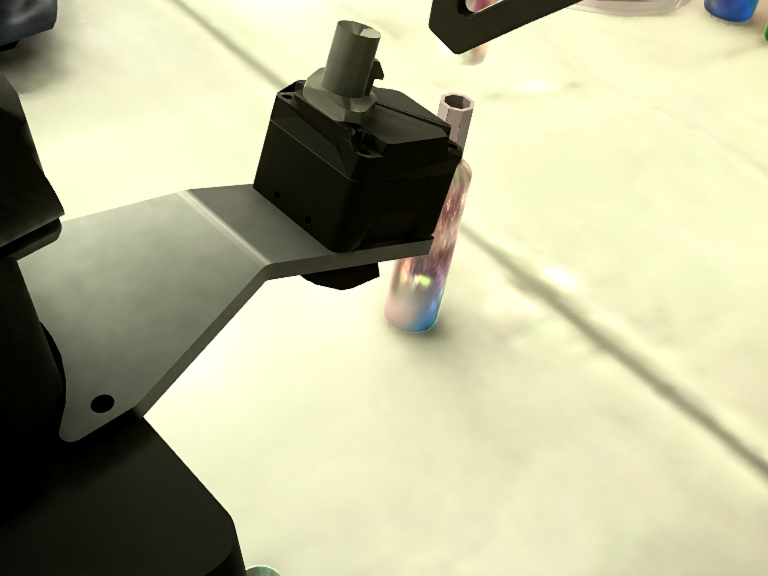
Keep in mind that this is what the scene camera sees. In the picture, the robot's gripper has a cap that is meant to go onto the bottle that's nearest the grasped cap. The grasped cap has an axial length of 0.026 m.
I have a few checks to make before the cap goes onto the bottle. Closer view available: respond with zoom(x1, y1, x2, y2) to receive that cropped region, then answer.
zoom(380, 0, 560, 180)
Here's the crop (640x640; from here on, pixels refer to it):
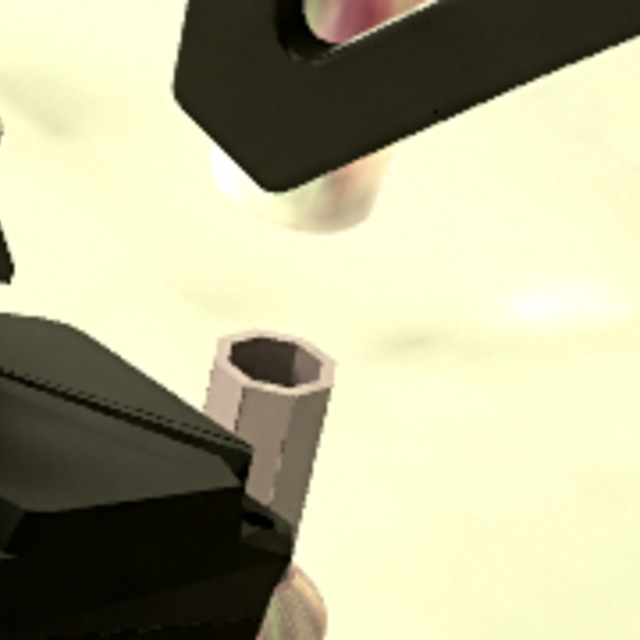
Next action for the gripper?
Swing the cap's top 7° left and 2° away from the camera, pivoting on its bottom. Move the cap 2.3 mm right and 5.2 mm toward the camera. Then push it straight on.
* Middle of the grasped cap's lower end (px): x=289, y=190
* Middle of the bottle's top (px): x=275, y=361
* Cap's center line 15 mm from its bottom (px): x=338, y=56
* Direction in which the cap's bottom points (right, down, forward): [-0.27, 0.71, 0.65]
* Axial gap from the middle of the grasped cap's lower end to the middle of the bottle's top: 15.7 mm
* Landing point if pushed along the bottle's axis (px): x=258, y=331
